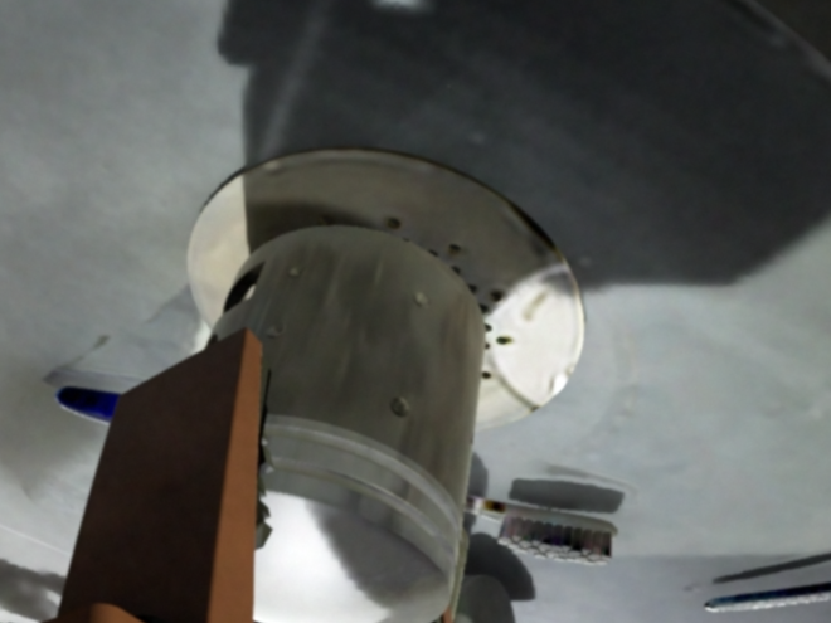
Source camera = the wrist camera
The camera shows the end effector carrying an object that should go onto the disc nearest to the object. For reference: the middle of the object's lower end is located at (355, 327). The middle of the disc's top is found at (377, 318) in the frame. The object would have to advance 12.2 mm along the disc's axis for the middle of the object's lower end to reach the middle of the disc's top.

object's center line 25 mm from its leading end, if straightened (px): (325, 418)
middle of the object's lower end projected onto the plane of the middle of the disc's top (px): (368, 289)
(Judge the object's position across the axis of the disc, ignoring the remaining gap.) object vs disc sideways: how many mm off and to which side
4 mm, left
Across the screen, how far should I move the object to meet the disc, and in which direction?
4 mm to the right
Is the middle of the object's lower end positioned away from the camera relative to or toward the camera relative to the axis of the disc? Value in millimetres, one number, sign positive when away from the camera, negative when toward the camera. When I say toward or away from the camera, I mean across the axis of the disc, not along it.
-9
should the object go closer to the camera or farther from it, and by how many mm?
farther from the camera, 9 mm
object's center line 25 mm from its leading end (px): (331, 416)
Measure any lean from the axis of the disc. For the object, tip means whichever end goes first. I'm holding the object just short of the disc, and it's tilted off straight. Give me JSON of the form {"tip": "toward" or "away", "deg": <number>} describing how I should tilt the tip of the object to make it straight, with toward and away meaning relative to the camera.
{"tip": "toward", "deg": 3}
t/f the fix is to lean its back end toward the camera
false
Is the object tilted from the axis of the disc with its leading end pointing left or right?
left
